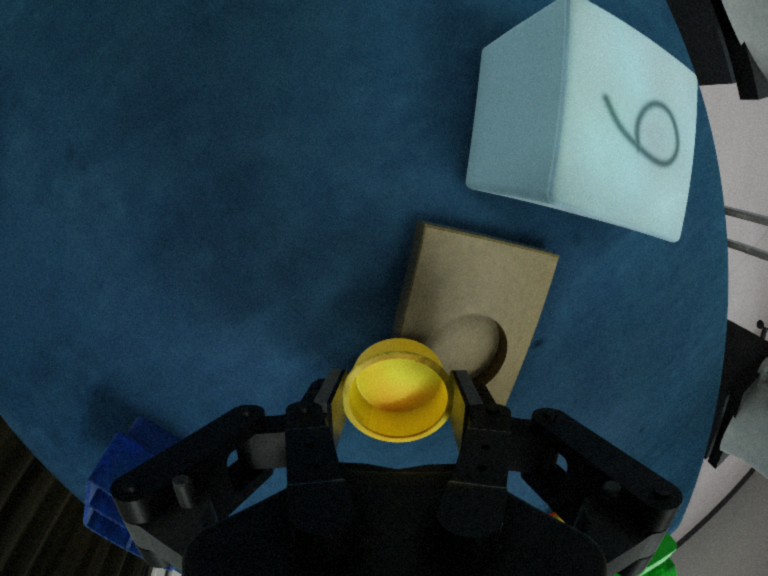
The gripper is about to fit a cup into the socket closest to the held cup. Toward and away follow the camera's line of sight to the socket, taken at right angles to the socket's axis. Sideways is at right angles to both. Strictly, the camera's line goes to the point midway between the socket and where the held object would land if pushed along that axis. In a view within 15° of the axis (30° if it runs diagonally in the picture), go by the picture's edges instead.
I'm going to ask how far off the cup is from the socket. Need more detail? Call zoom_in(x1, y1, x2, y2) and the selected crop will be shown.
zoom_in(190, 166, 600, 576)
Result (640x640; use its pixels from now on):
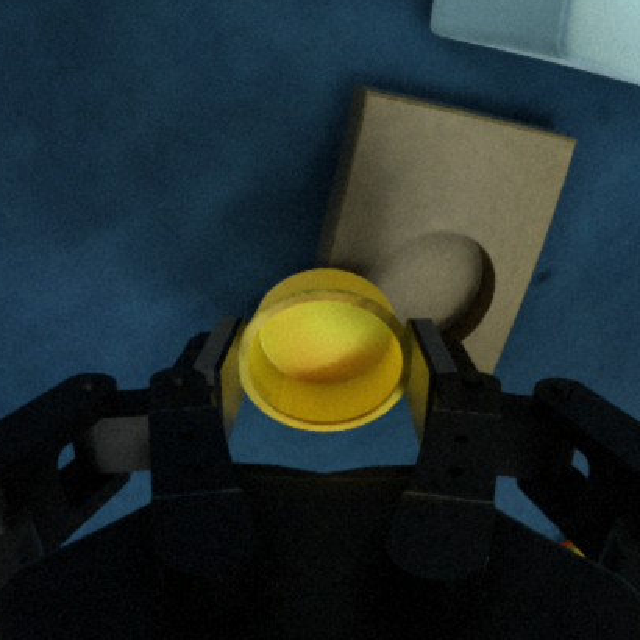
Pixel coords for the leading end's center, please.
(325, 330)
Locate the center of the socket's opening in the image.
(429, 298)
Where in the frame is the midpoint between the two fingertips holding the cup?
(325, 356)
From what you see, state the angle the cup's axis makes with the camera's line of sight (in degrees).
33 degrees
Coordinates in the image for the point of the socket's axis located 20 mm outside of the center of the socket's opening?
(453, 331)
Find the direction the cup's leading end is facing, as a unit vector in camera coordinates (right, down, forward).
[0.04, -0.32, 0.95]
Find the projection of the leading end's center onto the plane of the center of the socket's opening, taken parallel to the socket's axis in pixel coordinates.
(320, 315)
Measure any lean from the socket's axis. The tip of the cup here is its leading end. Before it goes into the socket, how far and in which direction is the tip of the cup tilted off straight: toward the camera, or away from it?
5° away from the camera
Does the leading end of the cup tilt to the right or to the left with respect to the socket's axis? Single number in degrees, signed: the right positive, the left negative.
9
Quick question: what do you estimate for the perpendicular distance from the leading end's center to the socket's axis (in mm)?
35.3 mm
